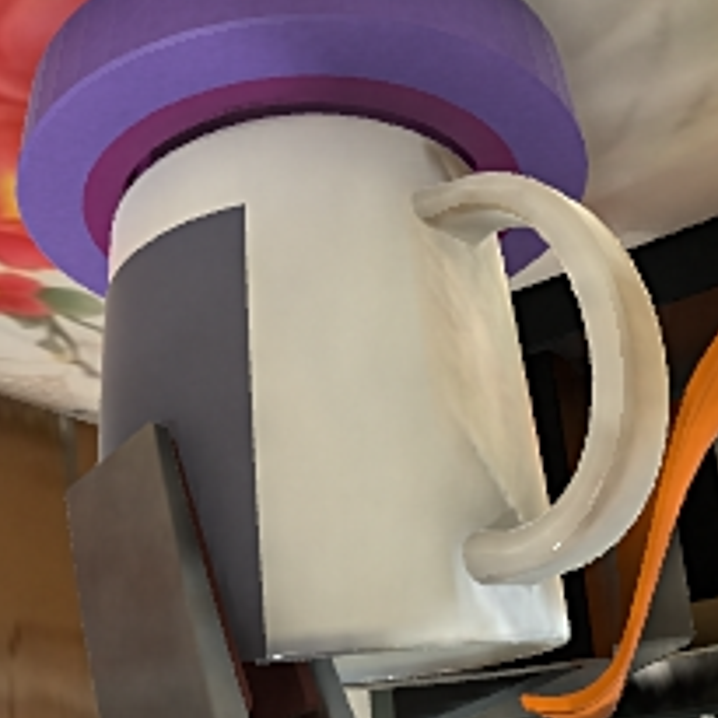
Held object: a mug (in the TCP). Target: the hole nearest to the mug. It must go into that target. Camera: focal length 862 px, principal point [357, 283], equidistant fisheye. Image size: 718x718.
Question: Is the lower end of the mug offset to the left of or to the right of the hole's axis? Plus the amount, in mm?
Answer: 0.5 mm left

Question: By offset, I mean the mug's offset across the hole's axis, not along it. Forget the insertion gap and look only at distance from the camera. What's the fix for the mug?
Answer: Move it away from the camera.

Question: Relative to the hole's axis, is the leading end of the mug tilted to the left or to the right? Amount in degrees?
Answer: 1° left

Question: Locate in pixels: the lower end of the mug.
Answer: [301, 223]

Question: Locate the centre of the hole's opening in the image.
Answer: [303, 220]

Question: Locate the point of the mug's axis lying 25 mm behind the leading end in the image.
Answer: [309, 326]

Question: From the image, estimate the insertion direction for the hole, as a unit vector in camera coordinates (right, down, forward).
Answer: [-0.07, -0.89, 0.46]

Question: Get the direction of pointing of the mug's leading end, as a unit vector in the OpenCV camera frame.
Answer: [-0.09, -0.87, 0.49]

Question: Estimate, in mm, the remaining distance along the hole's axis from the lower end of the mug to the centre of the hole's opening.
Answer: 3.1 mm

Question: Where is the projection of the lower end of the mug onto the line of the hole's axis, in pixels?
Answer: [304, 232]

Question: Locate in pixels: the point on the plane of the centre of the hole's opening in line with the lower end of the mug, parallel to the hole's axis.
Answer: [300, 211]
